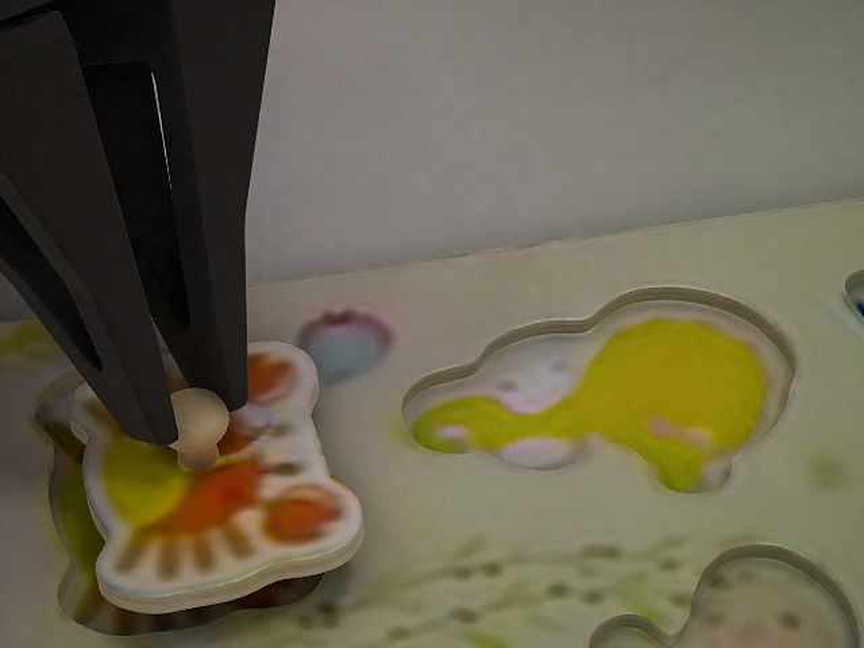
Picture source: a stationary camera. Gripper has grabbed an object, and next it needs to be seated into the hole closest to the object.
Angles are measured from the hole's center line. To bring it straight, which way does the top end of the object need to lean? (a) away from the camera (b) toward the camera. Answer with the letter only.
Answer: b
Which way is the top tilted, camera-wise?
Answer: Away from the camera.
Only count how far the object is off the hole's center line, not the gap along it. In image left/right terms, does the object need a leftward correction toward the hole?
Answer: Yes
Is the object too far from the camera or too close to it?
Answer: Too close to the camera, by 4.1 mm.
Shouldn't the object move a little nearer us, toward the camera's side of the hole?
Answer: No
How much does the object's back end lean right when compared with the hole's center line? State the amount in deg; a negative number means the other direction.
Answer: -6
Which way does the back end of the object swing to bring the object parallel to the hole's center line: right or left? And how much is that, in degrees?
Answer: Right, 6°
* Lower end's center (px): (213, 476)
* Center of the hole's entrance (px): (177, 483)
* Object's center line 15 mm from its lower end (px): (201, 408)
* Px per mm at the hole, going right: 6.0
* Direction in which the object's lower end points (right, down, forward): [0.07, 0.77, 0.63]
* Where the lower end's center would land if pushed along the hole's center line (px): (213, 500)
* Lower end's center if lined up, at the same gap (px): (176, 458)
